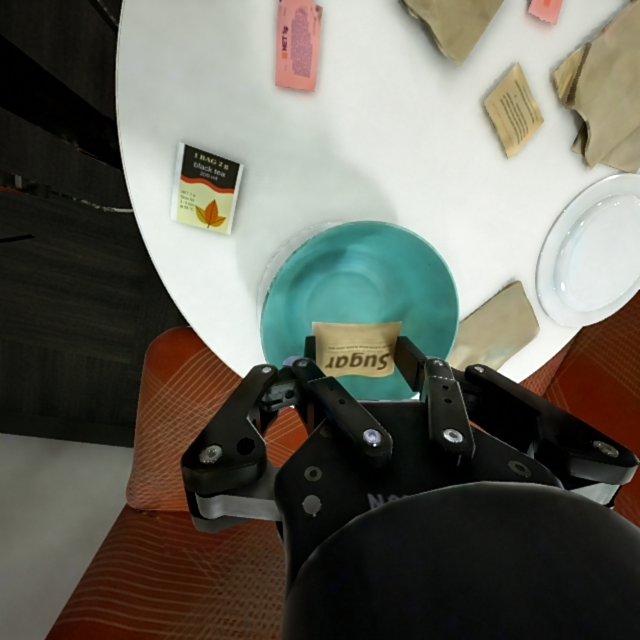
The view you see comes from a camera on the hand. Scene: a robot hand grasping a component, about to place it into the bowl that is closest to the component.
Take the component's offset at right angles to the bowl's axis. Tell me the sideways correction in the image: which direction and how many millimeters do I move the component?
Right, 16.3 mm

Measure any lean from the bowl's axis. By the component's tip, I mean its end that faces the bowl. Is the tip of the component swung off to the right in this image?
Yes.

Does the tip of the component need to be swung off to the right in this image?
No.

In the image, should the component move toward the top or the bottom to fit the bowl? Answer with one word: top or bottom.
top

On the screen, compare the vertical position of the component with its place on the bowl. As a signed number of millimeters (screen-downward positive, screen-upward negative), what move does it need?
-8.4 mm

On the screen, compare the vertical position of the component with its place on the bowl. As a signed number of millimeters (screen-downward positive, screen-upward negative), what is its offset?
+8.4 mm

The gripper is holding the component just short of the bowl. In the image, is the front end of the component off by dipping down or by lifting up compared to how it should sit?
up
